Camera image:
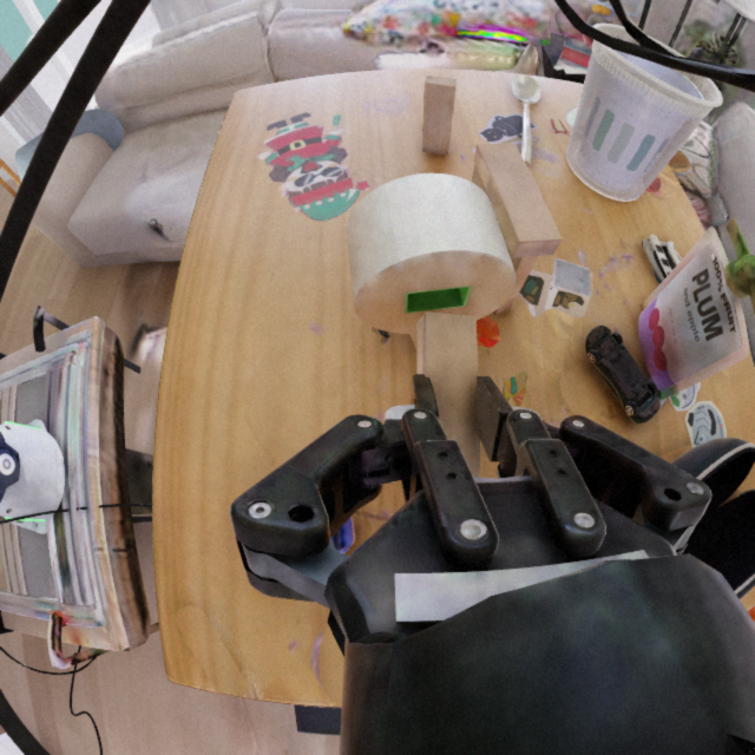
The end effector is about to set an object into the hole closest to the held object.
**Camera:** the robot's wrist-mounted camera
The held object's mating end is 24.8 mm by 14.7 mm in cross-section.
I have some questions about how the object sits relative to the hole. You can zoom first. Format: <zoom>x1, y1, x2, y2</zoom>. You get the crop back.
<zoom>340, 230, 570, 460</zoom>
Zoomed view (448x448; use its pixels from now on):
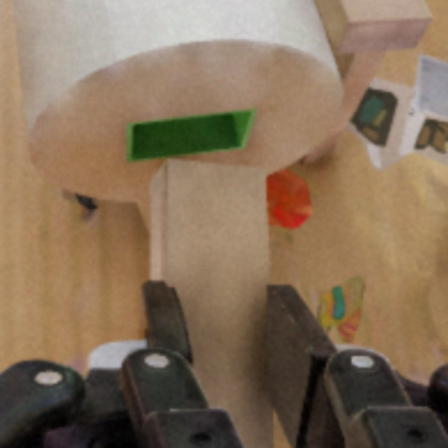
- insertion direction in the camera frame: [-0.12, -0.95, 0.30]
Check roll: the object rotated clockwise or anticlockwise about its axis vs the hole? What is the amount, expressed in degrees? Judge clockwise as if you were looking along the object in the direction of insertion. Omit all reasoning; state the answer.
clockwise, 13.4°
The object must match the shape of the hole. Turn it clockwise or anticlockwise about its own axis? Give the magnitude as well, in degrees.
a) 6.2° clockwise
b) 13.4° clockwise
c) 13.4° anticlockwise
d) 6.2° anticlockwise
c
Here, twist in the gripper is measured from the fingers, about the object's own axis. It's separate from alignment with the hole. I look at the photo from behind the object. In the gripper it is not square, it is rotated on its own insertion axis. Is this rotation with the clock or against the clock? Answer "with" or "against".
with
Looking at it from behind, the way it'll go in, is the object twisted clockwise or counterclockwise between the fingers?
clockwise
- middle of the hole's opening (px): (189, 136)
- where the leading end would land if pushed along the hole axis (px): (197, 129)
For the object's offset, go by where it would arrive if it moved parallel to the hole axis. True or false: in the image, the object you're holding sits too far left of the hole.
False
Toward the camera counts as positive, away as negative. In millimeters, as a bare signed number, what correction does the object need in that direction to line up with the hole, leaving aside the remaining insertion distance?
-2.9
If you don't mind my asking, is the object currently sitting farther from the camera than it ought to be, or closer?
closer
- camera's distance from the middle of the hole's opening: 19.2 cm
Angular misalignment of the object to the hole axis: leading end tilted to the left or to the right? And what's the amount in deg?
right, 9.1°
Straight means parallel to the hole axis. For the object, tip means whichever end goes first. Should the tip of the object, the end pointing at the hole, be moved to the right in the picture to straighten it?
No
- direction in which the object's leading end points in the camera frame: [0.02, -0.97, 0.22]
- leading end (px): (206, 173)
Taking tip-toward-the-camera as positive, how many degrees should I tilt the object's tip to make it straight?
-2.6 degrees
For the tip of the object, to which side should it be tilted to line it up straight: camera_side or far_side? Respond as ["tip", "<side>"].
["tip", "far_side"]
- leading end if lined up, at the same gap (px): (198, 180)
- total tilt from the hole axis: 9.5°
